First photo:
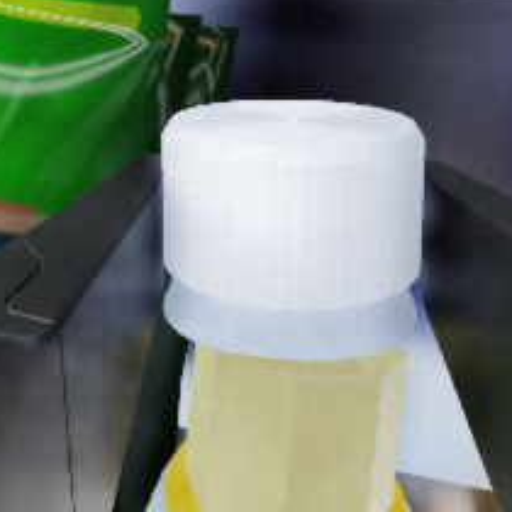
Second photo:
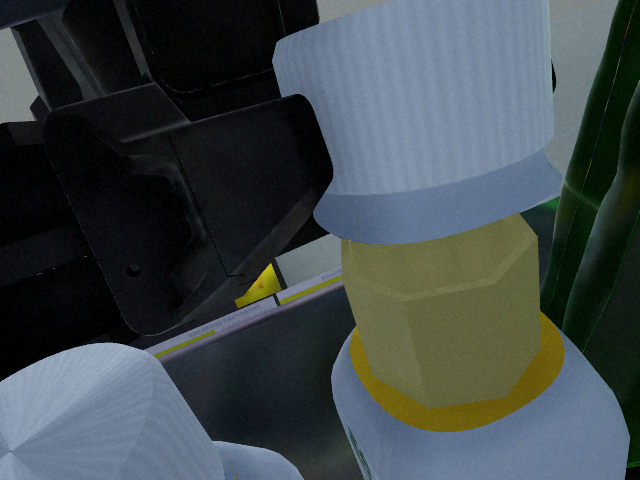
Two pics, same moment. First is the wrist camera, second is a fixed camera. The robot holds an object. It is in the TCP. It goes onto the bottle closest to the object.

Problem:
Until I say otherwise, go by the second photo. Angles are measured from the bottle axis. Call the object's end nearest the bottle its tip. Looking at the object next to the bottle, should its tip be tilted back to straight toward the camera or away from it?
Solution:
Its tip should be tilted back away from the camera.

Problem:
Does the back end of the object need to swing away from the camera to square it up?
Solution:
No

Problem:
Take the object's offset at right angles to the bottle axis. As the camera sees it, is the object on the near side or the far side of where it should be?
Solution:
the far side

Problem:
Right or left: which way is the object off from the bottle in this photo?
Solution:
It's off to the right.

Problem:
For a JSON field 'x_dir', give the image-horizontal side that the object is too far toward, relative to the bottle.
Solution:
right

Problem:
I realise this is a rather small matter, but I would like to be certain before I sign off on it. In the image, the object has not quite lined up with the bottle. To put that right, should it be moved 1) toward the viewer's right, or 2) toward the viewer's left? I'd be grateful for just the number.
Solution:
2
